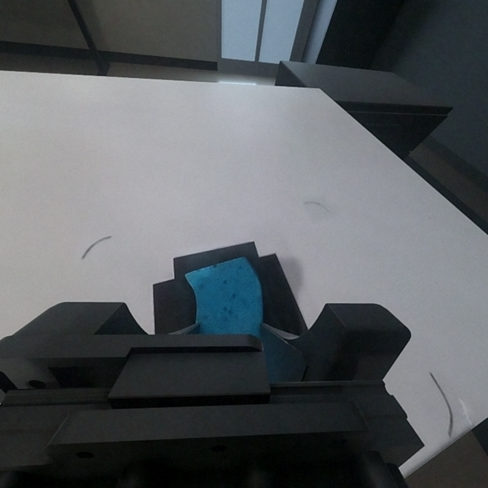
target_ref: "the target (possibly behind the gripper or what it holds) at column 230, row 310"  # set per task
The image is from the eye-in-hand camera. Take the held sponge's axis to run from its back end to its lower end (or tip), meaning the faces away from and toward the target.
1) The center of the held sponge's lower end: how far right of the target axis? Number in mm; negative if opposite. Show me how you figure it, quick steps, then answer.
Lower end at (229, 320), target at (230, 310)
Gap along the axis ≈ 8.3 mm
Pushed straight on, it lands at (228, 321)
Its miss has a component of 1.6 px left
Scale that way ≈ 0.95 px/mm
Offset = 1.6 / 0.95 = 1.7 mm
=> -1.7

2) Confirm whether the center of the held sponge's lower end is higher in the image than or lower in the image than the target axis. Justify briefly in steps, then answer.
Lower end at (229, 320), target at (230, 310)
Gap along the axis ≈ 8.3 mm
Pushed straight on, it lands at (228, 321)
Its miss has a component of 10.8 px down in the image
Scale that way ≈ 1.03 px/mm
Offset = 10.8 / 1.03 = 10.5 mm
=> Lower
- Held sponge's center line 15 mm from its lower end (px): (229, 319)
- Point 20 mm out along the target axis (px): (232, 307)
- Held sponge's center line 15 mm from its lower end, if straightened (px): (229, 319)
